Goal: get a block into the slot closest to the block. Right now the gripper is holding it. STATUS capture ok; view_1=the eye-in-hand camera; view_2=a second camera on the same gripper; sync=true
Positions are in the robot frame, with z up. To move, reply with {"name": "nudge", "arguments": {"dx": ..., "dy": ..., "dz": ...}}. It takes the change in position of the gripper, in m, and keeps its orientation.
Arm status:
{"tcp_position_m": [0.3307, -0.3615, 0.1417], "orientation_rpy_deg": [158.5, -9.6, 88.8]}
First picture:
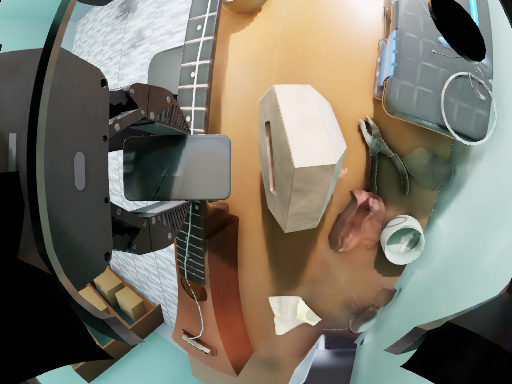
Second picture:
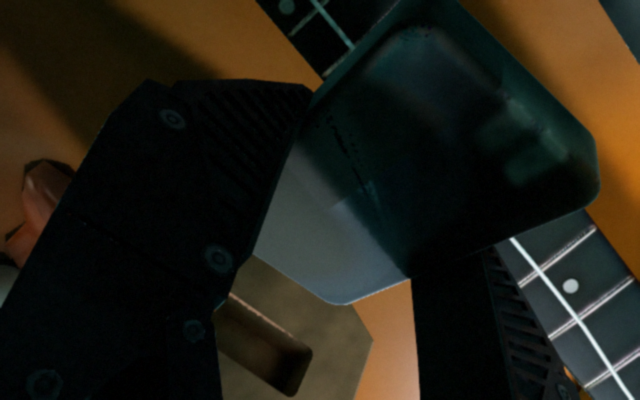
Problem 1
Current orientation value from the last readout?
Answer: [158.5, -9.6, 88.8]
